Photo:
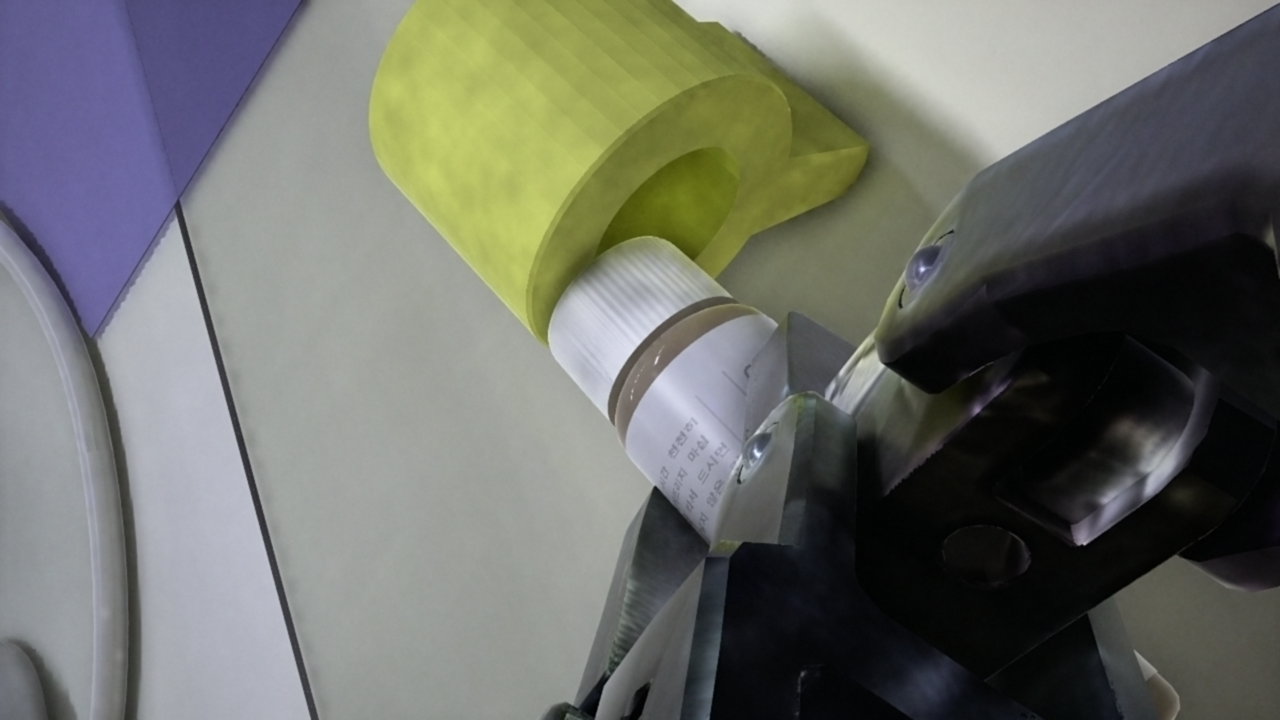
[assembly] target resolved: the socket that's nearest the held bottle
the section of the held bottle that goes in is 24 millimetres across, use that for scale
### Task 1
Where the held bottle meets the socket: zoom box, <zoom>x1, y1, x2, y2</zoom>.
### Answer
<zoom>380, 60, 890, 570</zoom>
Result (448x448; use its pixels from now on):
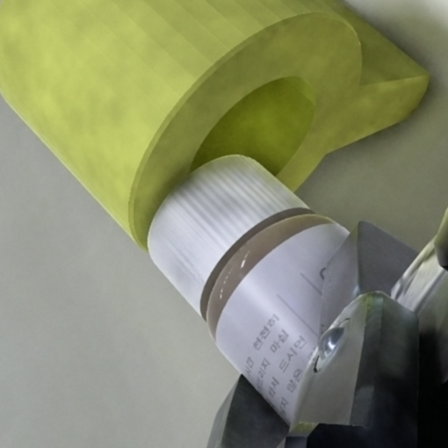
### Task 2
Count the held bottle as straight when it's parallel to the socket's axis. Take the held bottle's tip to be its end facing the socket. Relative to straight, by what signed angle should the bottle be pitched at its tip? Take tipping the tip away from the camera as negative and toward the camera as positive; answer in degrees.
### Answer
+4°
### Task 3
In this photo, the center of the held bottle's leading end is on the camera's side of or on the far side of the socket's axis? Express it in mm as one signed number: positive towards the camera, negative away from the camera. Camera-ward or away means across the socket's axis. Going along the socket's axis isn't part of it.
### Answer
0.2
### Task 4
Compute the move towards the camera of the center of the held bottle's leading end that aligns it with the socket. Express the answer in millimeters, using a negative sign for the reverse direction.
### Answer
-0.2
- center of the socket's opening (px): (253, 146)
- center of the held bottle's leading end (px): (204, 210)
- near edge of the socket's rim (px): (224, 113)
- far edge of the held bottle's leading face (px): (231, 234)
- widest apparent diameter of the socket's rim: 169 px
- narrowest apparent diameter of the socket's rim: 79 px
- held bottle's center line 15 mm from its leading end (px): (269, 276)
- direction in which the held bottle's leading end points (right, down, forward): [-0.61, -0.63, 0.48]
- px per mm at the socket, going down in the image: 6.9
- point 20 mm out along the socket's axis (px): (347, 235)
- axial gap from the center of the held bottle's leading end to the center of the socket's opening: 1.7 mm
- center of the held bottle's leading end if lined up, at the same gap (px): (260, 153)
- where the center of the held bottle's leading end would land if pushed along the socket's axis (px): (197, 203)
